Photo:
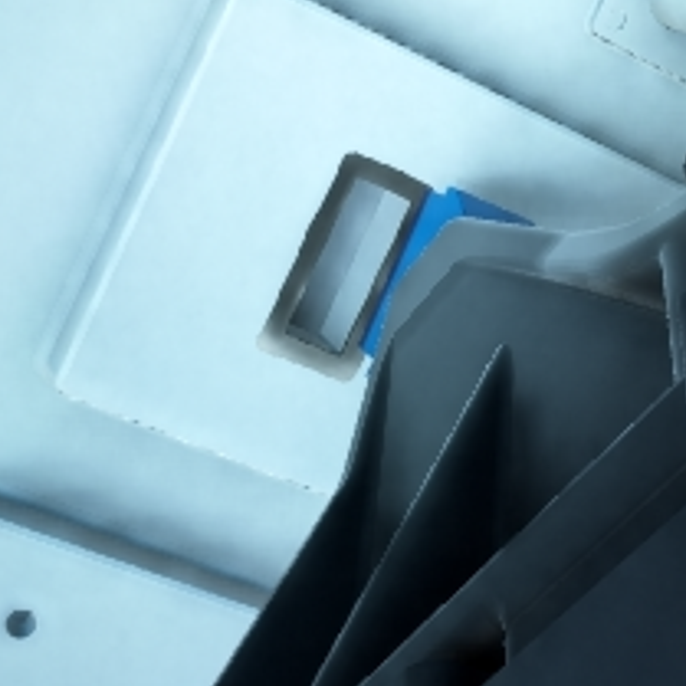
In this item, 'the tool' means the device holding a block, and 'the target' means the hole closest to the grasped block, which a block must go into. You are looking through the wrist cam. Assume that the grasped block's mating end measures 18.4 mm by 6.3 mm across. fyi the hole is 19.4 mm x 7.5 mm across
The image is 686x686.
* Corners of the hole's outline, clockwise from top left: (357, 175), (414, 202), (341, 358), (282, 333)
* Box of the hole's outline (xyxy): [282, 175, 414, 358]
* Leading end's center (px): (417, 277)
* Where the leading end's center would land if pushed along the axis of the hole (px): (386, 255)

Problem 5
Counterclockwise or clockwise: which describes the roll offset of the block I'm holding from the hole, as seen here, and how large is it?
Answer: Counterclockwise, 2°.

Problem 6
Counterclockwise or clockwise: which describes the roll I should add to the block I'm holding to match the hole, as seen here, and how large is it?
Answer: Clockwise, 2°.
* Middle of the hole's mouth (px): (349, 267)

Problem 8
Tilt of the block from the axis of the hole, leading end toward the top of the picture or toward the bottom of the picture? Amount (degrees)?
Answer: 0 deg
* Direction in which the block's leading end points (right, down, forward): [-0.30, -0.23, 0.93]

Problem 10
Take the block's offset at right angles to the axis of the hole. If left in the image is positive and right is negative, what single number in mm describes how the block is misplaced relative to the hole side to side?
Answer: -4 mm

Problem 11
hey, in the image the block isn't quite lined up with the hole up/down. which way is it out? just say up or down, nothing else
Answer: up

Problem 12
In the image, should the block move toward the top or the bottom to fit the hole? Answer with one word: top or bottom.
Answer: bottom
